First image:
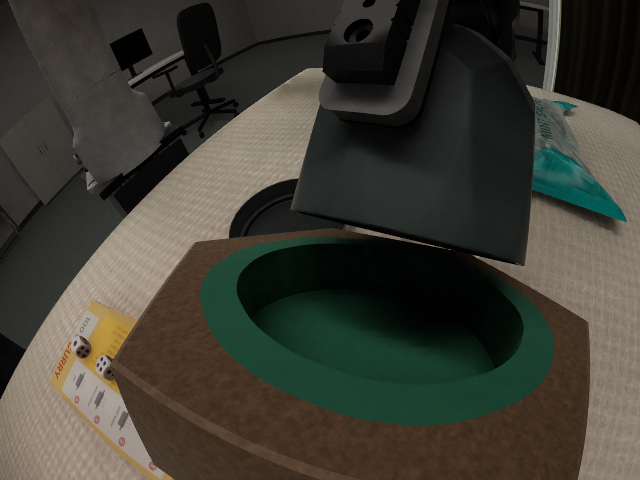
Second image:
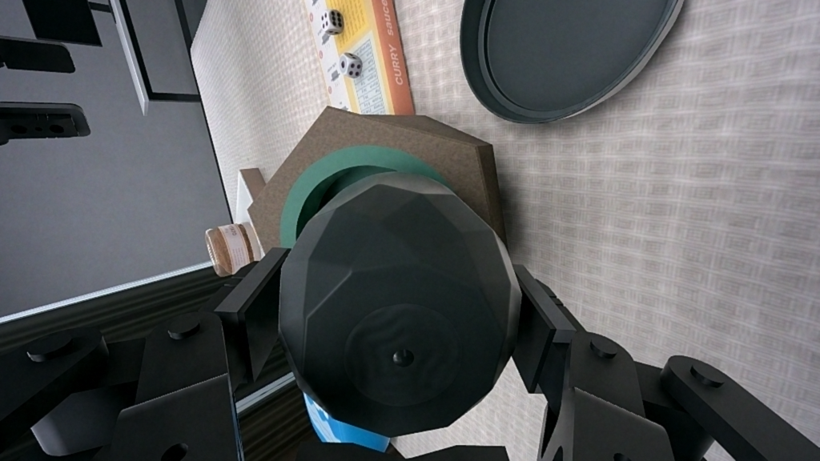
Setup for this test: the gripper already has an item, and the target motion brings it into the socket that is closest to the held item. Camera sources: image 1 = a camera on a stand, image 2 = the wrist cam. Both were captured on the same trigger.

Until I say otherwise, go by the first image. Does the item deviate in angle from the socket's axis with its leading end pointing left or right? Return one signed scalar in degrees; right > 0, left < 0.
-3.3
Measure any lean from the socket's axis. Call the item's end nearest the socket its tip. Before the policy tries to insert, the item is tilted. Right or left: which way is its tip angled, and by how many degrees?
Left, 3.3 degrees
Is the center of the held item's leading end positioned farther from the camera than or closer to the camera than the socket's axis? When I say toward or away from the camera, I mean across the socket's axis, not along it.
Farther
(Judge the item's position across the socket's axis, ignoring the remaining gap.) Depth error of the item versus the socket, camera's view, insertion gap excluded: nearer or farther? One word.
farther
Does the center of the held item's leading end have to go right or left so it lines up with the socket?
Left
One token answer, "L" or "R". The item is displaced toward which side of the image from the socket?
R
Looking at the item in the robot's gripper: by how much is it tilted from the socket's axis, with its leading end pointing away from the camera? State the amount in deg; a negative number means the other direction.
-13.1
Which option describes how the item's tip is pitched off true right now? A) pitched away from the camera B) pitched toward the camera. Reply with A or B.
B
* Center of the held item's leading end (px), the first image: [407, 237]
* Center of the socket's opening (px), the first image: [385, 285]
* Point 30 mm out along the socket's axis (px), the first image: [403, 175]
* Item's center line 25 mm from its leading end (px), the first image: [423, 161]
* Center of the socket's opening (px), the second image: [371, 248]
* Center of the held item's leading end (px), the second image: [397, 257]
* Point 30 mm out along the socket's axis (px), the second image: [348, 273]
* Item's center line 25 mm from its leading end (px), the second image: [398, 281]
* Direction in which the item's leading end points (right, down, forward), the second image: [-0.06, -0.25, 0.97]
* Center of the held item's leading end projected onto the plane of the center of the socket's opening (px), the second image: [402, 249]
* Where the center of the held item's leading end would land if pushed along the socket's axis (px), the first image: [401, 270]
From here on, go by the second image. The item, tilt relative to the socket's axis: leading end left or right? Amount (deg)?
13.5° left
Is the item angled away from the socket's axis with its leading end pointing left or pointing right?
Left
